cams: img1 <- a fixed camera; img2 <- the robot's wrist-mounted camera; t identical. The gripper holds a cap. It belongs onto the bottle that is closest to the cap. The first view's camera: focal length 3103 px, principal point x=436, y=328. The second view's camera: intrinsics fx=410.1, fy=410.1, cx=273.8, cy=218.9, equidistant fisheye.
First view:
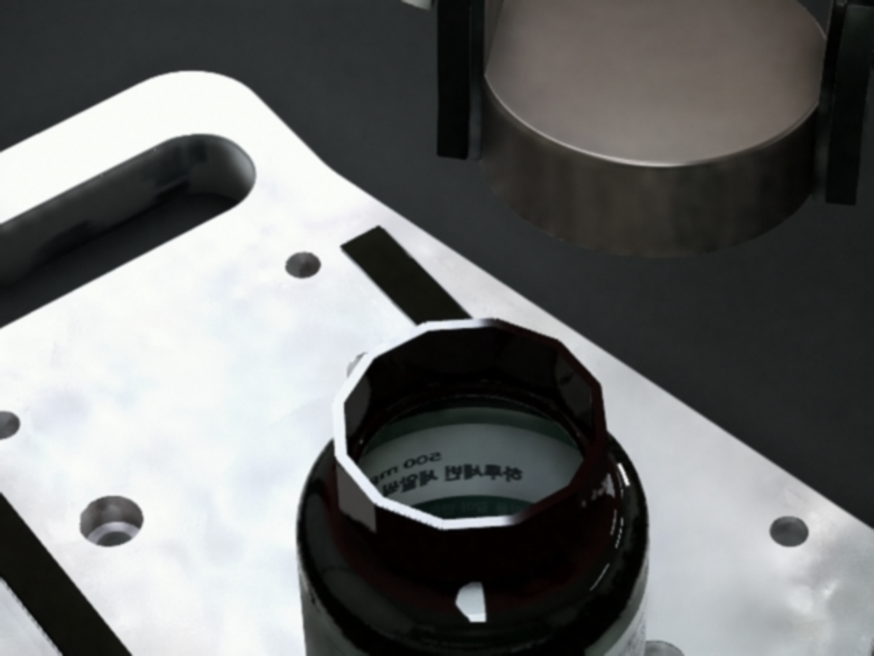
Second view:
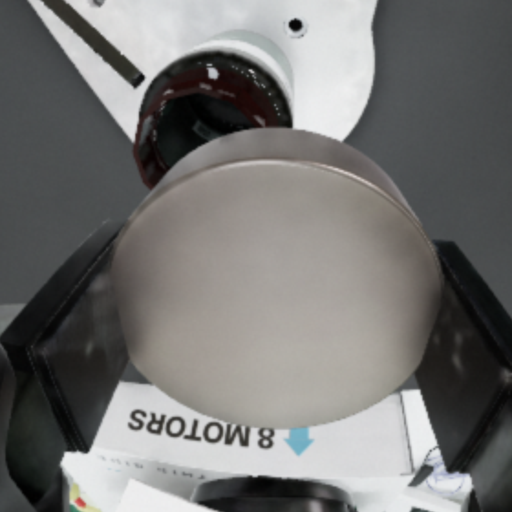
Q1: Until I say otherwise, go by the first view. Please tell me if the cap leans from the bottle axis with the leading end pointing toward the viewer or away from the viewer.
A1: Toward
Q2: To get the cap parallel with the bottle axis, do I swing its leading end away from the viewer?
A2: Yes
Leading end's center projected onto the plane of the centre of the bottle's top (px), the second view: x=284, y=143
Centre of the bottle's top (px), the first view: x=469, y=420
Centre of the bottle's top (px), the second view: x=198, y=156
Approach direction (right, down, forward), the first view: [0.02, 0.67, 0.74]
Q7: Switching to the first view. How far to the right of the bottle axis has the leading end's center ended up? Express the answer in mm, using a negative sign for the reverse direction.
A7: 29
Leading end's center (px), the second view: x=276, y=267
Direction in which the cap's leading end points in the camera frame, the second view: [0.04, -0.43, 0.90]
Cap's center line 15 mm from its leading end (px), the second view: x=273, y=317
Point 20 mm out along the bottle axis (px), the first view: x=467, y=343
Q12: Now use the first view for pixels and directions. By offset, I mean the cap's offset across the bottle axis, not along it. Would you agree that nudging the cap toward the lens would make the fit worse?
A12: No
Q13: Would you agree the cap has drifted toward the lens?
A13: No
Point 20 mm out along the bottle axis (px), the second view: x=185, y=182
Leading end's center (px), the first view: x=649, y=146
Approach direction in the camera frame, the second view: [0.05, -0.53, 0.85]
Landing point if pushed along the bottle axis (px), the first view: x=639, y=413
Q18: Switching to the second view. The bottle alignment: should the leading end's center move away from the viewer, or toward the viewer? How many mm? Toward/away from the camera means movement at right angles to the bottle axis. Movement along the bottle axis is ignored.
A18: Away, 14 mm
